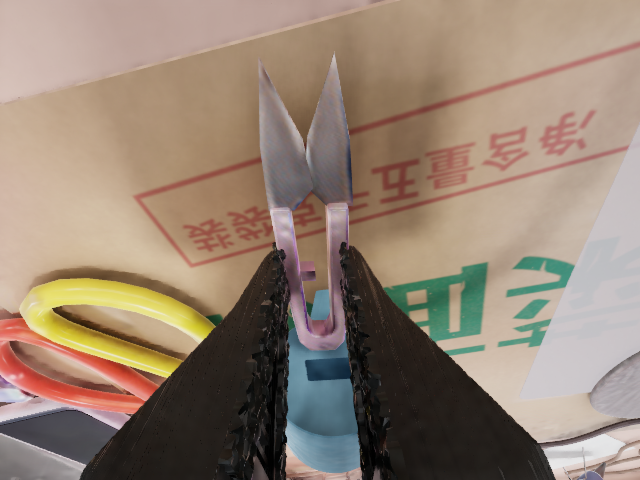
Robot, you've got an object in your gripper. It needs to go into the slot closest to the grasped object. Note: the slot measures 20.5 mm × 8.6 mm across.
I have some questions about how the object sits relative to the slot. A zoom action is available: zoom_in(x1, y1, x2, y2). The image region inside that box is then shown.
zoom_in(170, 180, 400, 410)
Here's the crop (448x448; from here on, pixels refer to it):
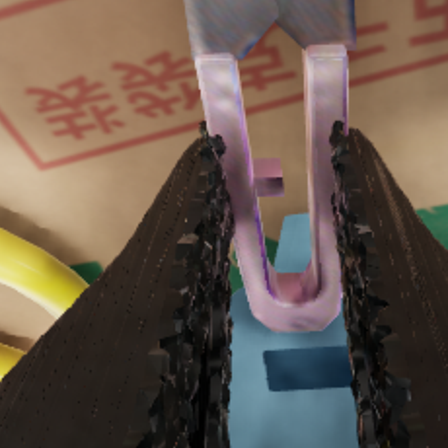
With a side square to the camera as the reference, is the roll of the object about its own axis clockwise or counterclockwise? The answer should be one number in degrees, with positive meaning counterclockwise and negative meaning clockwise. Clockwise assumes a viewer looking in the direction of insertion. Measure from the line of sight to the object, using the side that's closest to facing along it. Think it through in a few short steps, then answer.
Across its leading end, its midline runs from [265, 317] to [326, 315]
Square to the camera, that would run from [265, 319] to [326, 313]
So it's rolled about 5° clockwise
Answer: -5
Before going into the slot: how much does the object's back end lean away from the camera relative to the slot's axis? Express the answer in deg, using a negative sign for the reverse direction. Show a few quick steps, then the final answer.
If it were straight, the object would be seen about 31° from end-on
It's seen about 32° from end-on
Its back end leans 32 - 31 = 1° away from the camera, so its leading end points toward the camera
Answer: 1
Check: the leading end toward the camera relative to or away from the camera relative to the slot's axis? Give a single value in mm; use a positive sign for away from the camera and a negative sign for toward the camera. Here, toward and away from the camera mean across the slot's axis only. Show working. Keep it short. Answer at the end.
Leading end at [295, 316], slot at [315, 367]
Gap along the axis ≈ 0.4 mm
Pushed straight in, it lands at [296, 317]
Its miss has a component of 51.6 px away from the camera
Scale that way ≈ 4.61 px/mm
Offset = 51.6 / 4.61 = 11.2 mm
Answer: 11.2
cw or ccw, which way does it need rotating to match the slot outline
ccw
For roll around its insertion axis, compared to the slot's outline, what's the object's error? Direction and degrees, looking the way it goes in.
Clockwise 2°
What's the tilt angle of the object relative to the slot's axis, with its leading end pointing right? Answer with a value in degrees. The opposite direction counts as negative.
1
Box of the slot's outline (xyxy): [262, 345, 371, 391]
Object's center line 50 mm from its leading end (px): [279, 142]
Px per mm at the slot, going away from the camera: 4.9
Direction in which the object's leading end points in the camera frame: [0.06, 0.73, 0.68]
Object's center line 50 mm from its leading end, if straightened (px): [283, 146]
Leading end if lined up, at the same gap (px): [315, 366]
